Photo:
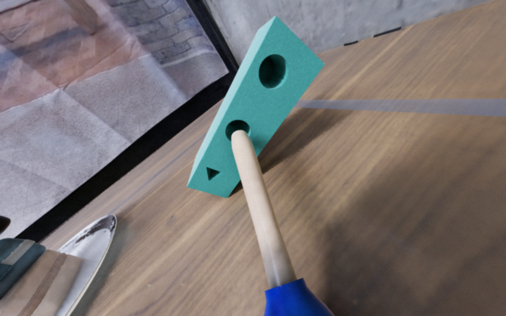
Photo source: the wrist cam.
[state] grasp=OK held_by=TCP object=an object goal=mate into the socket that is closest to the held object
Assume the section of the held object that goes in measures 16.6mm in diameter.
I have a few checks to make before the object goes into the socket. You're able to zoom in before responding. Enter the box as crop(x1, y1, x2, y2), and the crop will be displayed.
crop(190, 90, 290, 190)
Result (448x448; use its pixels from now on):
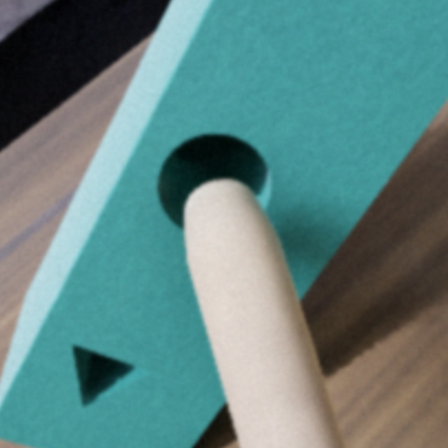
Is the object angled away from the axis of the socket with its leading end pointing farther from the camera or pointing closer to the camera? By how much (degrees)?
closer, 13.4 deg
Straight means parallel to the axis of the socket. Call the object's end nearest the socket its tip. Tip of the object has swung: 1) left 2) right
1
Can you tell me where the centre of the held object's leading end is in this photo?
(218,201)
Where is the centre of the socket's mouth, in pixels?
(215,188)
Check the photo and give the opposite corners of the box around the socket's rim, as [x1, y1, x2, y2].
[157, 134, 271, 237]
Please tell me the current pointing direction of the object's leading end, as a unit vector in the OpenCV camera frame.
[-0.25, -0.72, 0.64]
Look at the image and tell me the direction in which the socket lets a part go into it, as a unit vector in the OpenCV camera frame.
[-0.15, -0.57, 0.81]
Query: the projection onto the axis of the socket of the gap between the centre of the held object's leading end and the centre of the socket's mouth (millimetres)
6.0 mm
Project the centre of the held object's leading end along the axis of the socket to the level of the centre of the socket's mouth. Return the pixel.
(216,188)
